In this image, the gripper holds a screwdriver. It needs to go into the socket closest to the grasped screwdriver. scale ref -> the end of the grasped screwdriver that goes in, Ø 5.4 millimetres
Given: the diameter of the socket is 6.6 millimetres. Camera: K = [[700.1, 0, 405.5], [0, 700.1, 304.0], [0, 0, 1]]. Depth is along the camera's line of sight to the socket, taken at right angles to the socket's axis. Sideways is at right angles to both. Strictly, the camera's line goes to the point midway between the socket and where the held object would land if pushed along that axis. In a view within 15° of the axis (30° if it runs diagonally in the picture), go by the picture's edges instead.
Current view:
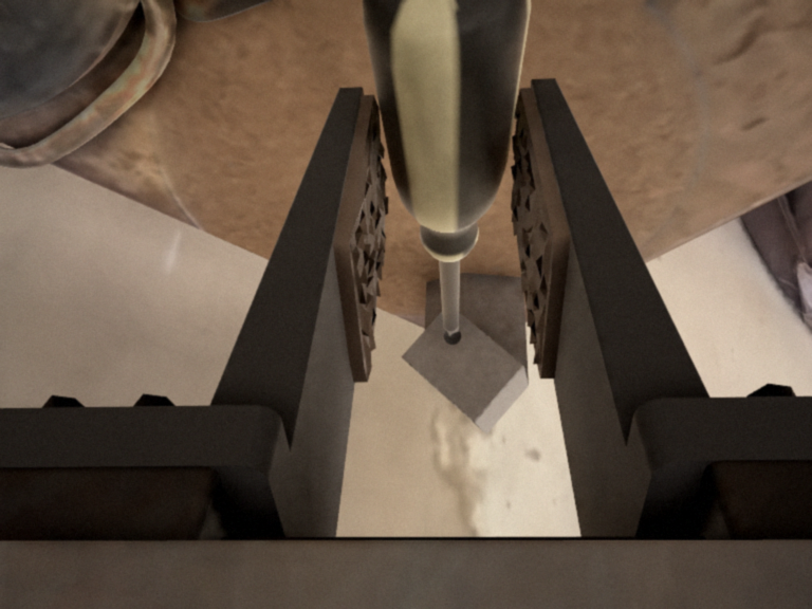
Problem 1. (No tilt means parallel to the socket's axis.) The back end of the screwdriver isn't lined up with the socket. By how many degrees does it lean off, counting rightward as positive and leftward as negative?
+7°
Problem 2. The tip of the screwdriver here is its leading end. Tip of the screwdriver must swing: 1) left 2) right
2
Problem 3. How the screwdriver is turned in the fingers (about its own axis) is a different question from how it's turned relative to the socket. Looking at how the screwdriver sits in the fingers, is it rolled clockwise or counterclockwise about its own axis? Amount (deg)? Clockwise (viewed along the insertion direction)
31° counterclockwise
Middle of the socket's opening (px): (452, 336)
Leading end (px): (451, 333)
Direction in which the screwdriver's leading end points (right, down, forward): [0.07, 0.27, 0.96]
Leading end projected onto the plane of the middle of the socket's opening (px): (453, 337)
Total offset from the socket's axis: 1 mm
